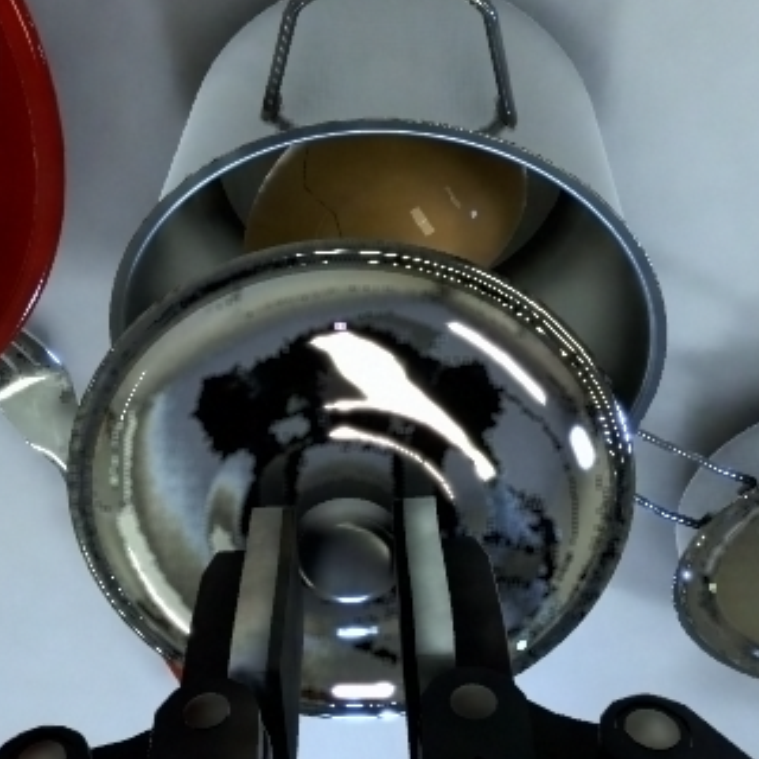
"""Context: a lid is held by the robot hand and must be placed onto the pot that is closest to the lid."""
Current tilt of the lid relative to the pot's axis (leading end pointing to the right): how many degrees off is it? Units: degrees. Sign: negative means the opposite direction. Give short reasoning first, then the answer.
Leading end at (348, 502)
10 mm back along its center line: (348, 539)
If it were straight, that would be at (344, 551)
The difference has a component of 2.8 px to the right
At about 6.28 px/mm, that's 2.8 / 6.28 = 0.4 mm
Its back end leans asin(0.4 / 10) = 2° that way, so its leading end points to the left
Answer: -2
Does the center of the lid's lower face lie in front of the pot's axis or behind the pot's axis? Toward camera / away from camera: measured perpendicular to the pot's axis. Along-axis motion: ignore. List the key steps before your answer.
Leading end at (348, 502), pot at (381, 360)
Gap along the axis ≈ 18.5 mm
Pushed straight on, it lands at (353, 421)
Its miss has a component of 63.0 px away from the viewer
Scale that way ≈ 4.07 px/mm
Offset = 63.0 / 4.07 = 15.5 mm
Answer: Behind
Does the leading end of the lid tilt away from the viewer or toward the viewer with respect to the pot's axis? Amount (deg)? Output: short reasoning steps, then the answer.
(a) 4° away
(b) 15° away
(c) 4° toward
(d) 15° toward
If it were straight, the lid would be seen about 50° from end-on
It's seen about 35° from end-on
Its back end leans 50 - 35 = 15° toward the viewer, so its leading end points away from the viewer
Answer: b
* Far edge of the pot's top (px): (369, 537)
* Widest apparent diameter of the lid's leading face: 568 px
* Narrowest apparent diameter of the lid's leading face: 479 px
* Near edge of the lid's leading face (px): (357, 237)
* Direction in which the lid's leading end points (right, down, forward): [0.04, -0.36, 0.93]
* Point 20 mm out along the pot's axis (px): (377, 446)
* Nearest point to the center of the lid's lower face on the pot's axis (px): (377, 439)
